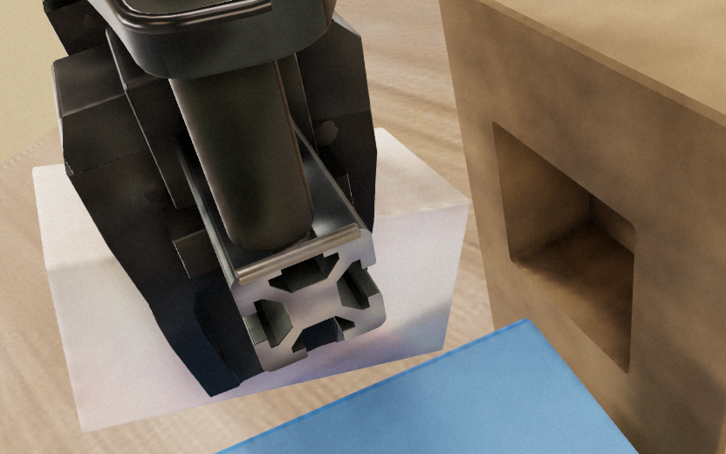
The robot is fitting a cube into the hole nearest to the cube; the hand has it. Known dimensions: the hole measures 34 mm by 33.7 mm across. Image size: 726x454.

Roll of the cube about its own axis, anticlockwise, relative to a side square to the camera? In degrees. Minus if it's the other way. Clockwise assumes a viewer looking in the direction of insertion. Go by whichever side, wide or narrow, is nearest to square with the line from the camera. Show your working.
Across its leading end, its midline runs from (403, 303) to (423, 158)
Square to the camera, that would run from (427, 318) to (397, 153)
So it's rolled about 35° clockwise
=> -35

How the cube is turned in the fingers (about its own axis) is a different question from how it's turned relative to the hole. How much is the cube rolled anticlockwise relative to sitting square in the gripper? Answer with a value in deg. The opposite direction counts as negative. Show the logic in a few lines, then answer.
Across its leading end, its midline runs from (403, 303) to (423, 158)
Square in the fingers, that would run from (399, 298) to (428, 163)
So it's rolled about 6° anticlockwise
=> 6

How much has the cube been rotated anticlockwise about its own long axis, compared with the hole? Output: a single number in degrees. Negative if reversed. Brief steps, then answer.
Across its leading end, its midline runs from (403, 303) to (423, 158)
Matched to the hole, that would run from (401, 301) to (425, 160)
So it's rolled about 2° anticlockwise
=> 2

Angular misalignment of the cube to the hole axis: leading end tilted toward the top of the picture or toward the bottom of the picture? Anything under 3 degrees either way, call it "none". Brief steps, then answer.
Leading end at (412, 235)
50 mm back along its center line: (123, 290)
If it were straight, that would be at (154, 366)
The difference has a component of 72.6 px toward the top of the picture
At about 6.18 px/mm, that's 72.6 / 6.18 = 11.7 mm
Its back end leans asin(11.7 / 50) = 14° that way, so its leading end points toward the bottom of the picture
=> down

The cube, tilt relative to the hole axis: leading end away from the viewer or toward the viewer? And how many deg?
away, 16 degrees

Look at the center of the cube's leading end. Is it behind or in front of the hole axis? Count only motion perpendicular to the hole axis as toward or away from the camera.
behind
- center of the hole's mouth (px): (559, 246)
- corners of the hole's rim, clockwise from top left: (491, 119), (635, 225), (629, 376), (510, 260)
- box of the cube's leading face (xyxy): [369, 125, 472, 351]
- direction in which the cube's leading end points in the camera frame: [0.93, -0.18, 0.33]
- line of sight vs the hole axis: 67 degrees
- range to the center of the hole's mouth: 11.9 cm
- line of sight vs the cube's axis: 62 degrees
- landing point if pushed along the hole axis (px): (506, 188)
